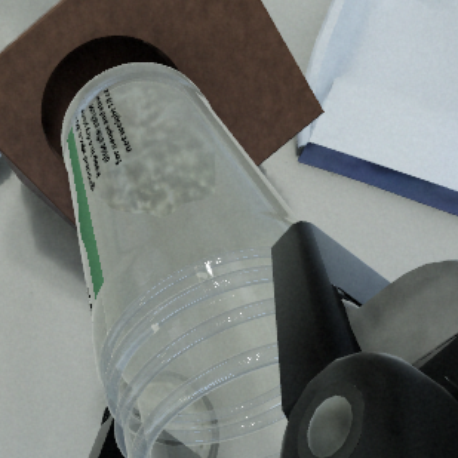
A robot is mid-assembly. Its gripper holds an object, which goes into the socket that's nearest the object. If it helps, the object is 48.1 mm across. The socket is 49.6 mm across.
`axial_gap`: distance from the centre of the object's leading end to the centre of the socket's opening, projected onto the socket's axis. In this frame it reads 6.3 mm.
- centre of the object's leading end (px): (135, 133)
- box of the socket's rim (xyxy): [40, 35, 188, 185]
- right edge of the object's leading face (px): (205, 129)
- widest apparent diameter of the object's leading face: 148 px
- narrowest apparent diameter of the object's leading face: 129 px
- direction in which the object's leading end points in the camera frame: [-0.21, -0.57, 0.80]
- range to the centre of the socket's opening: 15.6 cm
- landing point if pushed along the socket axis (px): (131, 128)
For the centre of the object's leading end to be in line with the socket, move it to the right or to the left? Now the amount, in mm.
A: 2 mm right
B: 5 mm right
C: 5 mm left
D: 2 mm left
C
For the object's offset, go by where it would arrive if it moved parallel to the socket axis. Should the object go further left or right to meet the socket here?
left
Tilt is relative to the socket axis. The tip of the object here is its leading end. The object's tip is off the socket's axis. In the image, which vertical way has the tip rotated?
Up
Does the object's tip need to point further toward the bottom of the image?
Yes
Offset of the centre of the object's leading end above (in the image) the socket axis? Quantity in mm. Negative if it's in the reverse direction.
-5
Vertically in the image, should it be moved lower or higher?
Higher
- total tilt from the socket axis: 13.8 degrees
